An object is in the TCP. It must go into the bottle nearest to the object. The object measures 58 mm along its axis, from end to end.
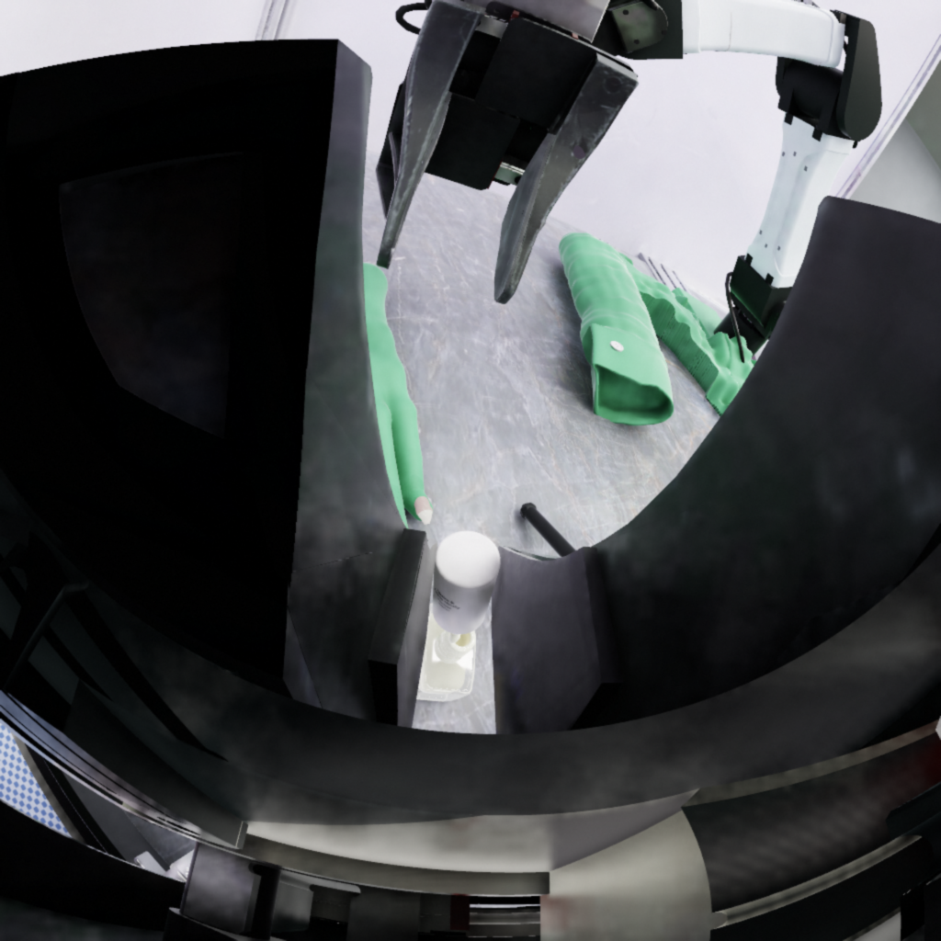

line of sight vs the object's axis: 20°
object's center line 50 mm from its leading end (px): [465, 573]
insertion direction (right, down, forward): [-0.36, 0.59, 0.73]
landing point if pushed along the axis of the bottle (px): [452, 641]
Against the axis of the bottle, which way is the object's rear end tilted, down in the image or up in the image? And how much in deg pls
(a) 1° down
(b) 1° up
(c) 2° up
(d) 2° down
c
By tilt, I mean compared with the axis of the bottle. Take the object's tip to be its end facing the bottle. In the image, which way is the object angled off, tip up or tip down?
Tip down
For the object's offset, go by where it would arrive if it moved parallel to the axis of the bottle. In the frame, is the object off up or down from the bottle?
down
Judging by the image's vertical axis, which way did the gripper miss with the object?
Down
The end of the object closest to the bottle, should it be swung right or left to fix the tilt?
It should be swung left.
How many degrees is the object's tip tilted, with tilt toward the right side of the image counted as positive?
16°
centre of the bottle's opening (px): [462, 637]
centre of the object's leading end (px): [454, 640]
